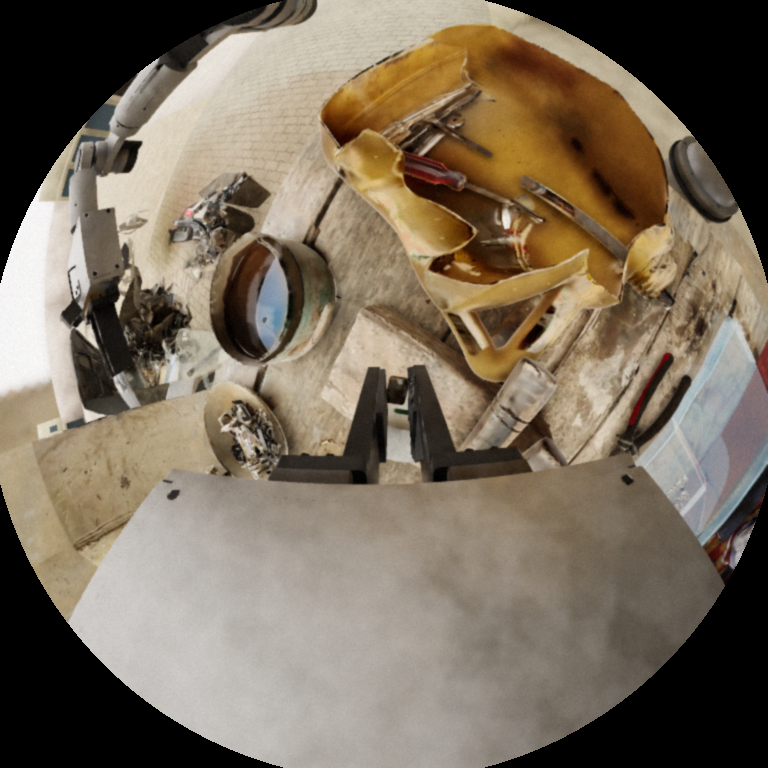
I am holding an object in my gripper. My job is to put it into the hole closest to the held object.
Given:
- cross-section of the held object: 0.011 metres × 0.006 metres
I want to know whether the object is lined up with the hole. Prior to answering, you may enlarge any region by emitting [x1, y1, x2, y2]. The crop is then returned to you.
[330, 370, 430, 470]
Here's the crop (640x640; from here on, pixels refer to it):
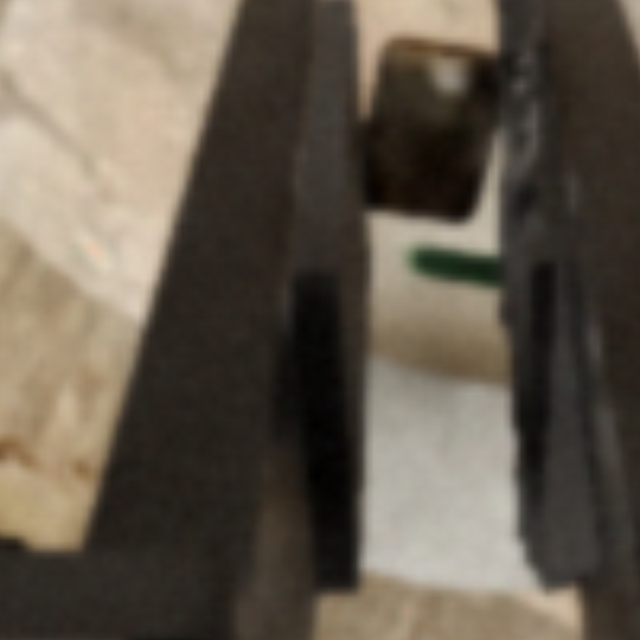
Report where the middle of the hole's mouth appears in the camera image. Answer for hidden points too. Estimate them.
(475, 268)
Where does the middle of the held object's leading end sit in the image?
(413, 209)
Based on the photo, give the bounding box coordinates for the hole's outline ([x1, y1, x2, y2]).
[413, 244, 540, 293]
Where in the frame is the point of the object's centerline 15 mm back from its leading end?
(446, 60)
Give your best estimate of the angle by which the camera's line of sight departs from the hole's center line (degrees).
68 degrees
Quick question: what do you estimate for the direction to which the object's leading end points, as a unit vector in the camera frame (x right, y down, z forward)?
[-0.16, 0.87, 0.47]
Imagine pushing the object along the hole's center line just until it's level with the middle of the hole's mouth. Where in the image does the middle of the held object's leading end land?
(389, 332)
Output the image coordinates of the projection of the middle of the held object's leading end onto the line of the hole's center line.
(499, 156)
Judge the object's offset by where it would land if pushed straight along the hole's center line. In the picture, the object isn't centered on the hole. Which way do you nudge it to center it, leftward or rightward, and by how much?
Rightward, 6.8 mm
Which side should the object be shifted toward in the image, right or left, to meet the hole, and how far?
Right, 6.8 mm
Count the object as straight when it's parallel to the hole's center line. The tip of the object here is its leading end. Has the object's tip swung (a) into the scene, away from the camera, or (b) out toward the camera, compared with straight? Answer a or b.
a
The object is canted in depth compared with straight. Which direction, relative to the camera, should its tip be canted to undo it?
Toward the camera
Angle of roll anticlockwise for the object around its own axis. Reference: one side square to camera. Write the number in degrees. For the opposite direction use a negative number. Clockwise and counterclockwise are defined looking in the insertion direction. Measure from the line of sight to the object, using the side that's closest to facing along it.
7
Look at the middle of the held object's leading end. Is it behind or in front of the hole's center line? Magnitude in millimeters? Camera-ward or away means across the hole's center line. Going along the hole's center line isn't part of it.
in front, 19.0 mm
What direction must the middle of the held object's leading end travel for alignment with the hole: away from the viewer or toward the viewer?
away
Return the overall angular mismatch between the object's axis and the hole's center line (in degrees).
11 degrees
